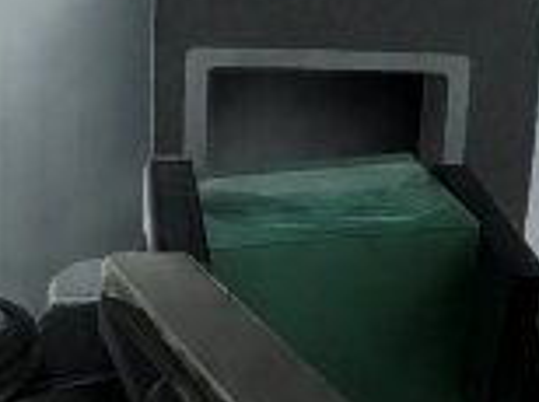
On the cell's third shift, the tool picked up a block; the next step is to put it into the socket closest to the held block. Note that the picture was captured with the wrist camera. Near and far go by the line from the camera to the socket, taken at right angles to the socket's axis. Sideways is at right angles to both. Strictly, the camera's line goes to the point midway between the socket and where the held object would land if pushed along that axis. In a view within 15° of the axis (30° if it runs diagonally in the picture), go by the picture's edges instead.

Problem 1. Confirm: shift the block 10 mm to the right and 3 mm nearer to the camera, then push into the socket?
Not yet. Twist the block 5° clockwise, as seen from its back end. Then make that move, and push it straight in.
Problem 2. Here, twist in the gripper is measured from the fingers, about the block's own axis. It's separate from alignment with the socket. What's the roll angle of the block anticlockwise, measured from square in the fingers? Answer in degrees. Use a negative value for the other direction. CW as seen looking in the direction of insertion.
6
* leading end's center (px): [298, 255]
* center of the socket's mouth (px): [325, 171]
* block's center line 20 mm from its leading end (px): [321, 302]
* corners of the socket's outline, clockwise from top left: [207, 66], [449, 72], [432, 271], [200, 268]
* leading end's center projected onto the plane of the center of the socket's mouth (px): [280, 210]
